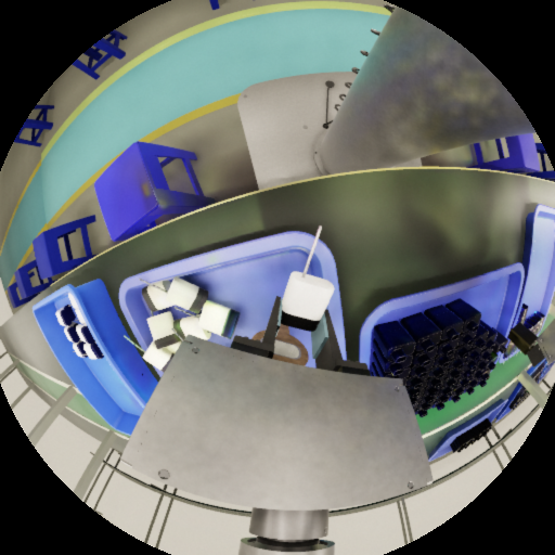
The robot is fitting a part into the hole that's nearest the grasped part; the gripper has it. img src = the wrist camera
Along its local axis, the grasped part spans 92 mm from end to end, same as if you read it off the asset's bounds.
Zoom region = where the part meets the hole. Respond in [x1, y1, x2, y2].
[160, 210, 340, 390]
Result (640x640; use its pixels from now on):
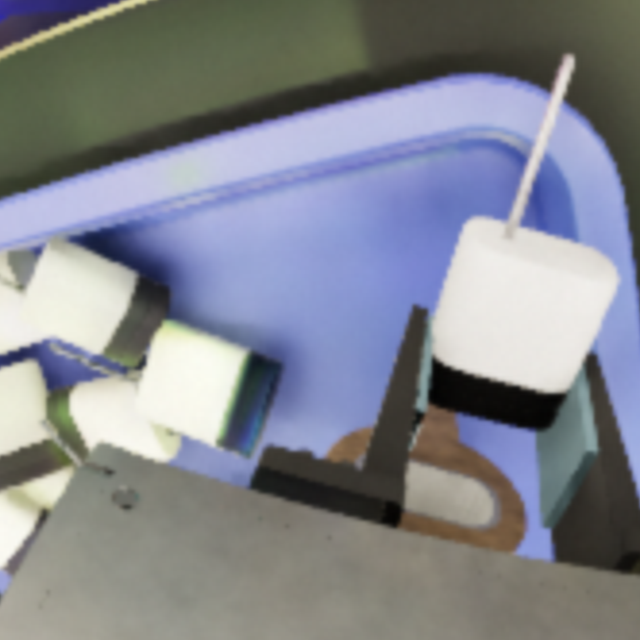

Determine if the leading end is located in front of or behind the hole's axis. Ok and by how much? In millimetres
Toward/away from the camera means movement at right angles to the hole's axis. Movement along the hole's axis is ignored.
0.2 mm in front

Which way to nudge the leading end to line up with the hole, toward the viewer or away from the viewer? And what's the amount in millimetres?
0.2 mm away
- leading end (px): x=484, y=397
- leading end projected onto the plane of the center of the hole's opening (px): x=441, y=495
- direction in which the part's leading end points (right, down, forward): [-0.26, 0.87, 0.42]
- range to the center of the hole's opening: 21.7 cm
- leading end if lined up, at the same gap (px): x=470, y=391
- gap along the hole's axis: 36.3 mm

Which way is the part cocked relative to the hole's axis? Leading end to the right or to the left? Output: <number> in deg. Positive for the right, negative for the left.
1
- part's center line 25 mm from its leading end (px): x=515, y=322

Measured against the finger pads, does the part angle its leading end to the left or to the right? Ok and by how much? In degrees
0°
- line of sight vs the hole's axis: 53°

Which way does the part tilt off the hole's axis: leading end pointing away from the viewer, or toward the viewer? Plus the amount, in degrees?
6° away

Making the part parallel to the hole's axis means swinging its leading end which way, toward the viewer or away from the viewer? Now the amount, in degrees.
6° toward
